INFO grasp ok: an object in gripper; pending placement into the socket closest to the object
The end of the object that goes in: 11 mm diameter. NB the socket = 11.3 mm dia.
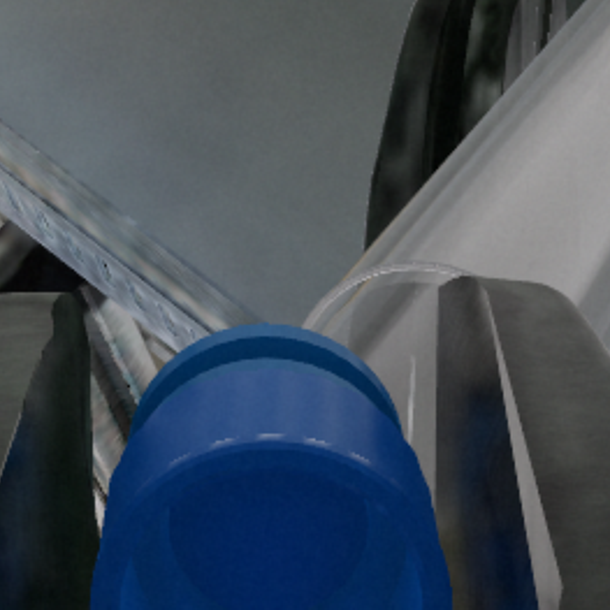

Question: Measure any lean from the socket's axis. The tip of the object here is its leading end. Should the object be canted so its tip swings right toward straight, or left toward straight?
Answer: Right
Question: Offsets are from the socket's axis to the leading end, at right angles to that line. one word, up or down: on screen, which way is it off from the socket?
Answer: up
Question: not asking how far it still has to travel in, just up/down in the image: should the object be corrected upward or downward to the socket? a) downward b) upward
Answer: a
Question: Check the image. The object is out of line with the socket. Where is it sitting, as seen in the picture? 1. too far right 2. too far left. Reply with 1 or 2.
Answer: 2
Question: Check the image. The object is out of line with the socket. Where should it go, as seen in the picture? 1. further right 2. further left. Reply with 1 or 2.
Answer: 1
